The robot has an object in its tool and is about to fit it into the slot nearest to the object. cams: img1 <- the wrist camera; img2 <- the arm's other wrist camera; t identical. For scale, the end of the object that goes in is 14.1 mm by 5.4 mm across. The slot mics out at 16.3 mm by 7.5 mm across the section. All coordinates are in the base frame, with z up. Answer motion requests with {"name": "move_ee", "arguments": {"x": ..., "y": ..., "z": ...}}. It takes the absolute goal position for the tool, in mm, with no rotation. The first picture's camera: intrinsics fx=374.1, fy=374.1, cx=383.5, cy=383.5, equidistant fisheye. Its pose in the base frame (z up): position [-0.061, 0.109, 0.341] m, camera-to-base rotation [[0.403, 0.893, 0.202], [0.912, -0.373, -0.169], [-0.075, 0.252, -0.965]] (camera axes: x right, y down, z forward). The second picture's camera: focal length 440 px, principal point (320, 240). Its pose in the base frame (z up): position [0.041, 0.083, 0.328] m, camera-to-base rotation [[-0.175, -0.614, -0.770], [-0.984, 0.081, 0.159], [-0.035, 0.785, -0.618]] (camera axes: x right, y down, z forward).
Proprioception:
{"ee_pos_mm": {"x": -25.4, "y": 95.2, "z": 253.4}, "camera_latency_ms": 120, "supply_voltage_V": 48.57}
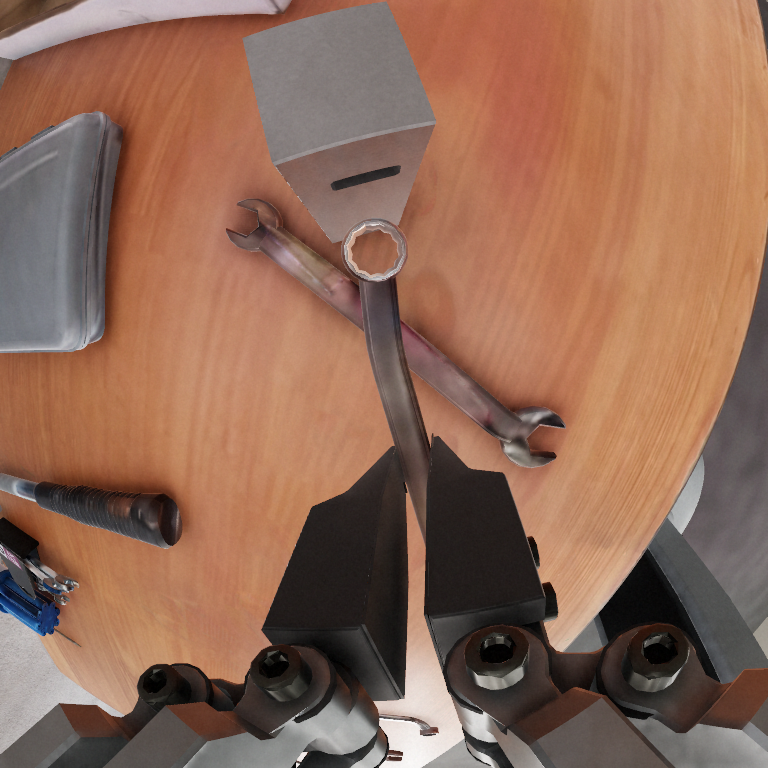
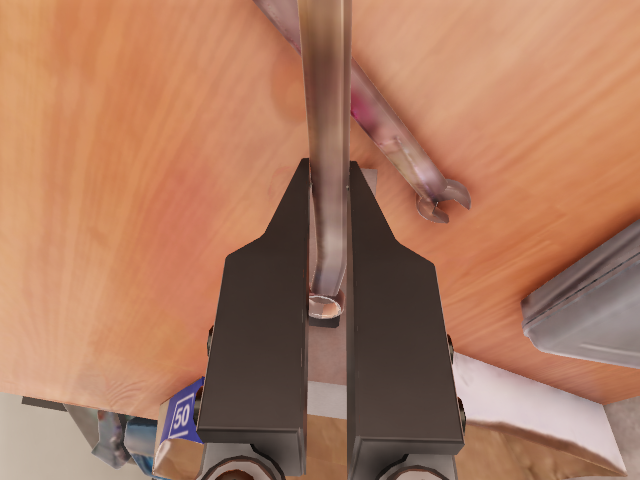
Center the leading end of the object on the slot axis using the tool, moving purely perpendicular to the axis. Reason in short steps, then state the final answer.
Now at {"x": -25.4, "y": 95.2, "z": 253.4}
Move by {"x": 0.3, "y": 2.4, "z": -4.7}
x: -25.4 + 0.3 = -25.1
y: 95.2 + 2.4 = 97.6
z: 253.4 - 4.7 = 248.7
Answer: {"name": "move_ee", "arguments": {"x": -25.1, "y": 97.6, "z": 248.7}}
